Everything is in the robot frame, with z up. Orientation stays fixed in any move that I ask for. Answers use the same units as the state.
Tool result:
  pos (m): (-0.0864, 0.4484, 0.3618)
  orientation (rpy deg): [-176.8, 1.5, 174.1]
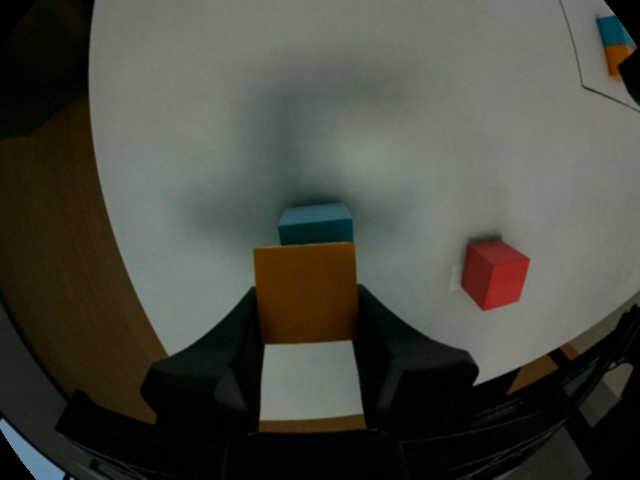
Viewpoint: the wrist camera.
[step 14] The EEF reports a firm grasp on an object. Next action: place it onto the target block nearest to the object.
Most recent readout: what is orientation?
[-176.8, 1.5, 174.1]
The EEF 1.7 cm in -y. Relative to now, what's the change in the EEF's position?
(0.0000, -0.0170, 0.0000)
